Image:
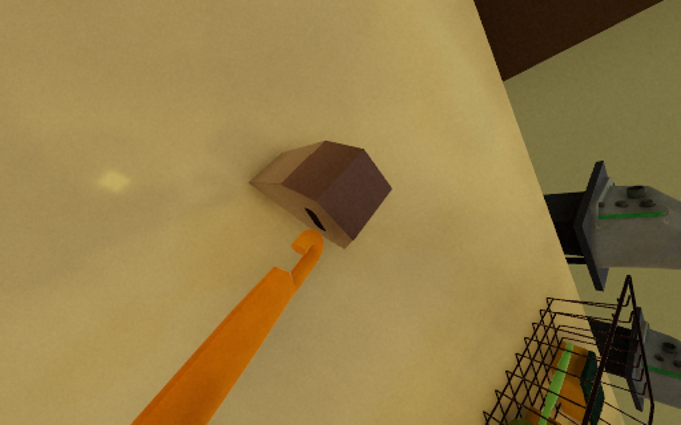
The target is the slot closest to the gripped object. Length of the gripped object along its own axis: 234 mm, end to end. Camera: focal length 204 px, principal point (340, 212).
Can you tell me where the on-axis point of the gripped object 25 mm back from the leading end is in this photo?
(283, 281)

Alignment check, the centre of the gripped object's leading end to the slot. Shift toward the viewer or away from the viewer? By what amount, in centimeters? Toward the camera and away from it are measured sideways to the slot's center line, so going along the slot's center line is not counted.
Hard to tell from this view: somewhere between 0.20 cm toward and 0.90 cm away. A closer look or another angle would help.

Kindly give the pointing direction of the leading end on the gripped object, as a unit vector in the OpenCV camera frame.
[0.44, -0.58, 0.69]

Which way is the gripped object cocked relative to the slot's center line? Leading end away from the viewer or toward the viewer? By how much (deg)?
23° away

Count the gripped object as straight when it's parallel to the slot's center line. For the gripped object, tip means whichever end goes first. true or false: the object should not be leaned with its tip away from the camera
true

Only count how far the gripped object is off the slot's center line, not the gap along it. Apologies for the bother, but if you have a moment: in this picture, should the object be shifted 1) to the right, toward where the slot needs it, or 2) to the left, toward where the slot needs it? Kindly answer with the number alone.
2

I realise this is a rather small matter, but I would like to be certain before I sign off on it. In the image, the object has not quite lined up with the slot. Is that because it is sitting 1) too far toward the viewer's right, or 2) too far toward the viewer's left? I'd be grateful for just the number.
1

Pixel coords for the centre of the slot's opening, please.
(315, 219)

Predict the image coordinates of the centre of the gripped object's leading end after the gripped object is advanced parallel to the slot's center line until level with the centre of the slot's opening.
(326, 226)

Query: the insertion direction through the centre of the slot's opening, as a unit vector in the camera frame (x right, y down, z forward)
[0.60, -0.72, 0.34]

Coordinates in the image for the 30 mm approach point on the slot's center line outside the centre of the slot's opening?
(269, 272)

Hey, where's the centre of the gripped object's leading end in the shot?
(319, 235)
